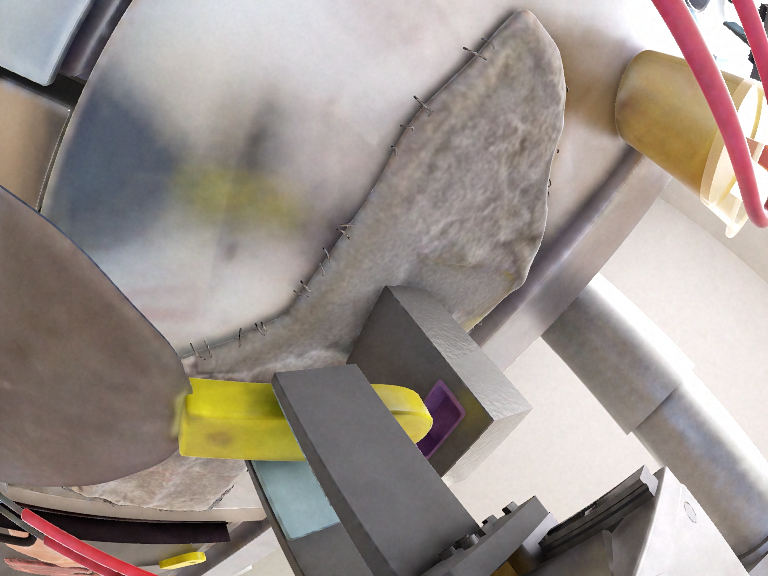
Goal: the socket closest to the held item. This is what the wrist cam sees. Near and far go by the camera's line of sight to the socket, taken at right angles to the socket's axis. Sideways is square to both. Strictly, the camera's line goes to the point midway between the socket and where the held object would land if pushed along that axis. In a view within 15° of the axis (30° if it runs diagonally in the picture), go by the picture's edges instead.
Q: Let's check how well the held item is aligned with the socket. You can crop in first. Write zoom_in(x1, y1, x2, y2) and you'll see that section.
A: zoom_in(200, 180, 590, 570)
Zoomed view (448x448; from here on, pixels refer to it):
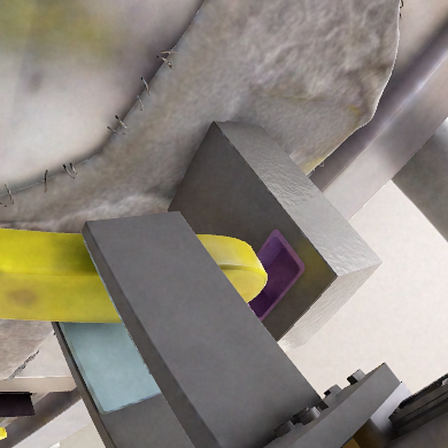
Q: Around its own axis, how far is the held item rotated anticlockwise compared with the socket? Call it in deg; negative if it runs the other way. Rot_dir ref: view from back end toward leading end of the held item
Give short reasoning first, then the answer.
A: Across its leading end, its midline runs from (245, 263) to (261, 292)
Matched to the socket, that would run from (245, 264) to (262, 292)
So it's rolled about 1° clockwise
=> -1
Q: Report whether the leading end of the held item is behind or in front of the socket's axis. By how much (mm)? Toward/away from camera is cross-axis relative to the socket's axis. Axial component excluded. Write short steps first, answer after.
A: Leading end at (253, 277), socket at (266, 278)
Gap along the axis ≈ 13.1 mm
Pushed straight in, it lands at (278, 272)
Its miss has a component of 12.6 px toward the viewer
Scale that way ≈ 1.78 px/mm
Offset = 12.6 / 1.78 = 7.1 mm
=> in front, 7.1 mm
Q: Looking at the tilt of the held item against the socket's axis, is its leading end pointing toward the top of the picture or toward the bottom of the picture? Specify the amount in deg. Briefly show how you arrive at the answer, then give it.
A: Leading end at (253, 277)
50 mm back along its center line: (128, 280)
If it were straight, that would be at (129, 298)
The difference has a component of 17.2 px toward the top of the picture
At about 3.28 px/mm, that's 17.2 / 3.28 = 5.2 mm
Its back end leans asin(5.2 / 50) = 6° that way, so its leading end points toward the bottom of the picture
=> down, 6°
